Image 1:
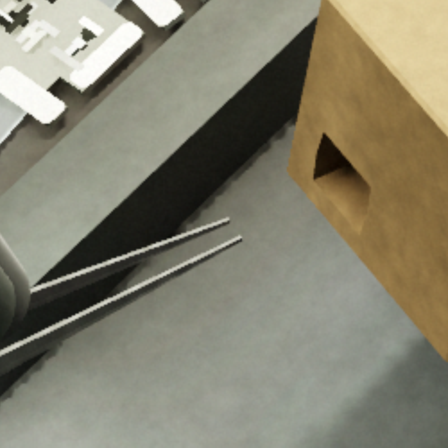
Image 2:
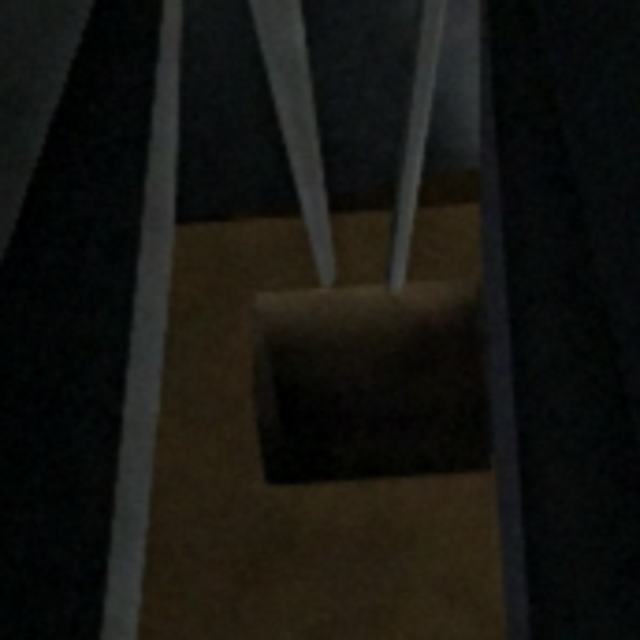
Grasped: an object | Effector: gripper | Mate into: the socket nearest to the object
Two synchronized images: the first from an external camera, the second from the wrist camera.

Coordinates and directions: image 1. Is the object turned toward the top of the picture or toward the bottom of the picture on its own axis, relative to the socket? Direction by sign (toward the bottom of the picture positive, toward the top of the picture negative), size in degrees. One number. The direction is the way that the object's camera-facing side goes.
9
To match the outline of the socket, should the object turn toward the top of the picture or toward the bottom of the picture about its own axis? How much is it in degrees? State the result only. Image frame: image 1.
9 deg up
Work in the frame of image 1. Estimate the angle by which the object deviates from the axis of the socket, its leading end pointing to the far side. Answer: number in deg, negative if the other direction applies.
-5
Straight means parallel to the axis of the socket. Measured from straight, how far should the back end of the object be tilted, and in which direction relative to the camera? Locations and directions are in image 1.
5°, toward the camera
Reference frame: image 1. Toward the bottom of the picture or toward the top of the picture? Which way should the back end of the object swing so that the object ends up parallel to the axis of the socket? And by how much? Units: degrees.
1 deg up
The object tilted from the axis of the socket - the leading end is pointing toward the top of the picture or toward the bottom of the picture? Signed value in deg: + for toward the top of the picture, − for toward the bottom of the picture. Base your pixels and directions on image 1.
1
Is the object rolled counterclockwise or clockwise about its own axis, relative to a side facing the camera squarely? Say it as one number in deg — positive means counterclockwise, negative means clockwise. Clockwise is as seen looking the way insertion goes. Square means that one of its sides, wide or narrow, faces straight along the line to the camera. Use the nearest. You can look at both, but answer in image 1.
23
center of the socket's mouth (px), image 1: (341, 183)
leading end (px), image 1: (235, 229)
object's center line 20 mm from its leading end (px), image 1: (102, 289)
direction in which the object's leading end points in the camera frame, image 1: [0.84, -0.37, 0.40]
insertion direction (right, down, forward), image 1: [0.82, -0.33, 0.47]
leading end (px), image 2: (361, 279)
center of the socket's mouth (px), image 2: (372, 381)
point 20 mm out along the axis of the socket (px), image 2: (359, 258)
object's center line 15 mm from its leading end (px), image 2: (358, 147)
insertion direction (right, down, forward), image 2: [0.08, 0.38, 0.92]
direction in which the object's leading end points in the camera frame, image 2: [0.06, 0.45, 0.89]
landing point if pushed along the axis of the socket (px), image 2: (372, 382)
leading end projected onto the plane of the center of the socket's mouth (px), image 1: (341, 183)
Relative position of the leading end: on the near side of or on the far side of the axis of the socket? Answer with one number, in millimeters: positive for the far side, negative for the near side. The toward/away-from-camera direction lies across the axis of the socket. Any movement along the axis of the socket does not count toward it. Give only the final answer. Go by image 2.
0.0
